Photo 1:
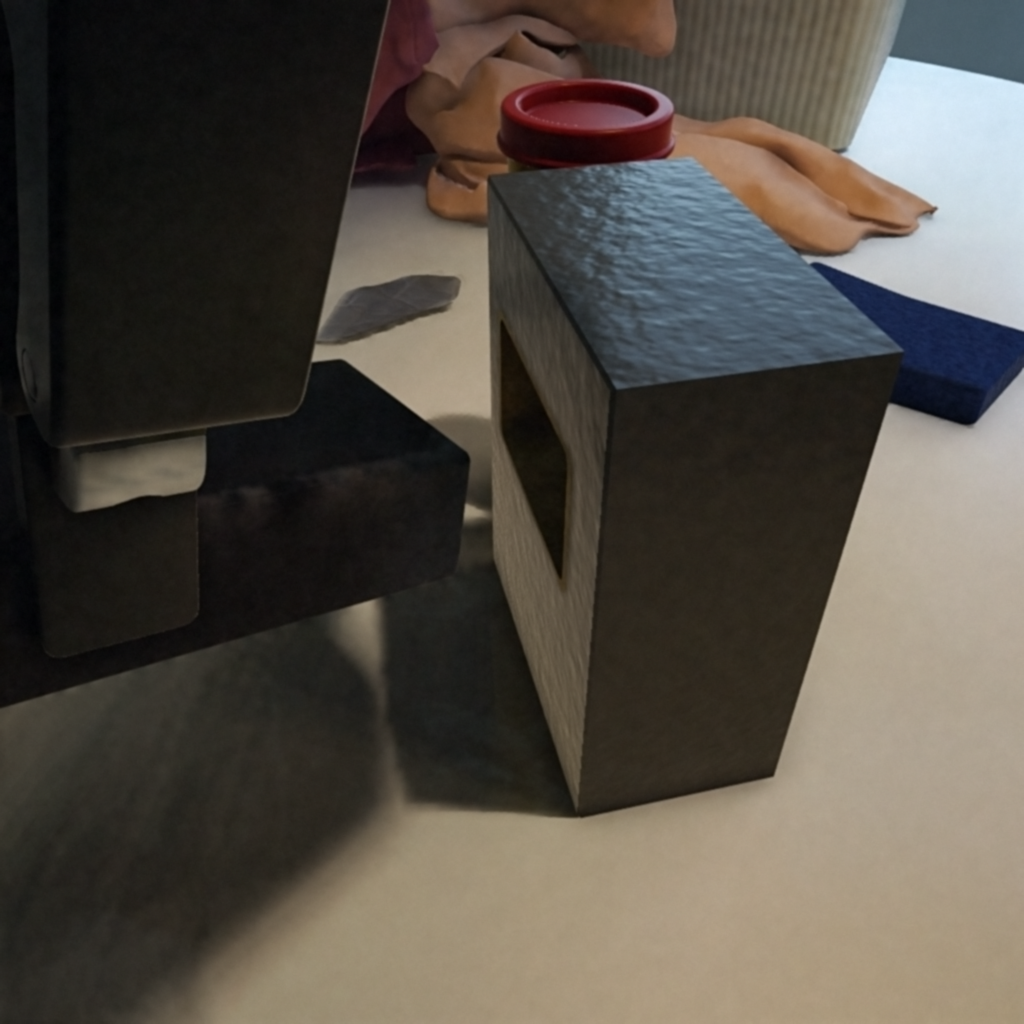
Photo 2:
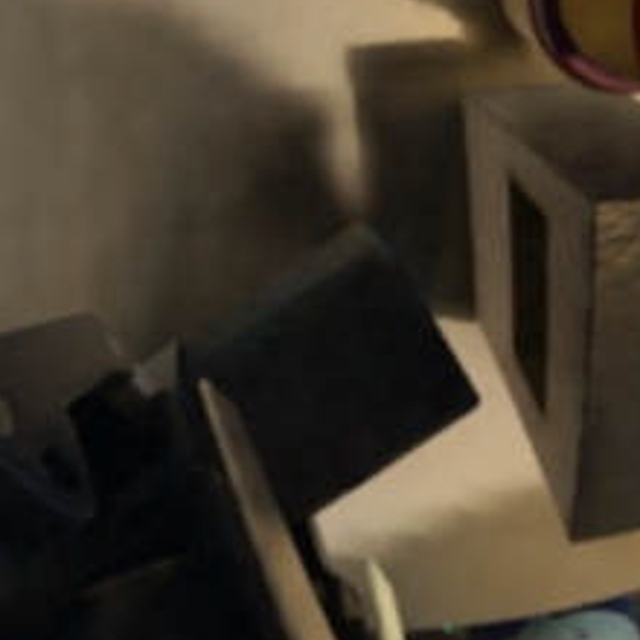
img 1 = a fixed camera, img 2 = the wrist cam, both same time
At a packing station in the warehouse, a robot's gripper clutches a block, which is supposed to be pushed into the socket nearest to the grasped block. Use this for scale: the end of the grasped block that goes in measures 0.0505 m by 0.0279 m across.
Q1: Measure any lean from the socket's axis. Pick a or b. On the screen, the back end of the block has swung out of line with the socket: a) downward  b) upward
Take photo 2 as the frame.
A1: a
